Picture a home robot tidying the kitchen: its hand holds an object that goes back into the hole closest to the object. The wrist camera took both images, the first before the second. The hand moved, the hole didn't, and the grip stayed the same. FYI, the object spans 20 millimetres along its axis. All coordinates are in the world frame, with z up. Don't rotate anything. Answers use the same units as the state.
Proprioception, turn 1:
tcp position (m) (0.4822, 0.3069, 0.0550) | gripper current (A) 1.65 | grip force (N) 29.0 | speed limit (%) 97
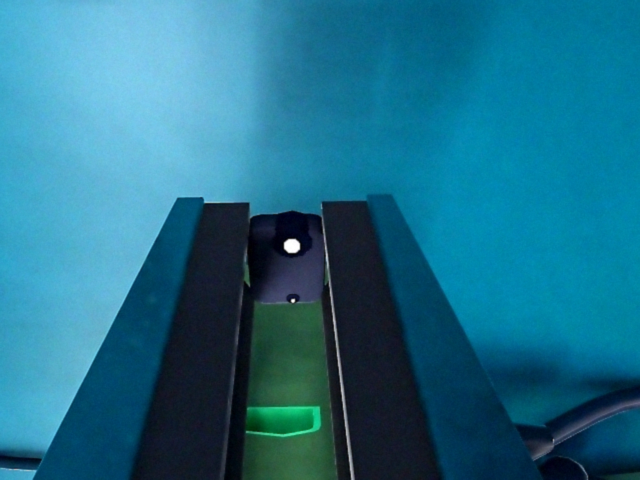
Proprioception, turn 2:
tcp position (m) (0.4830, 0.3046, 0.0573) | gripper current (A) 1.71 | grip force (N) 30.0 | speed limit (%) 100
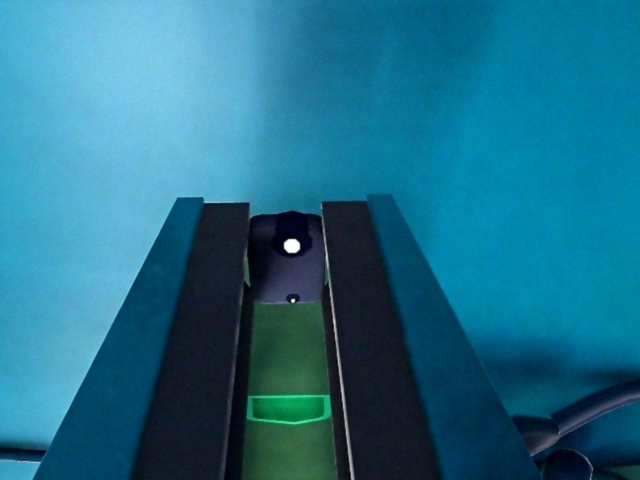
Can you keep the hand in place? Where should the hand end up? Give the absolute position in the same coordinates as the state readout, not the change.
(0.4830, 0.3046, 0.0573)

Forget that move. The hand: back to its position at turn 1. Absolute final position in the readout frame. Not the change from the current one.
(0.4822, 0.3069, 0.0550)
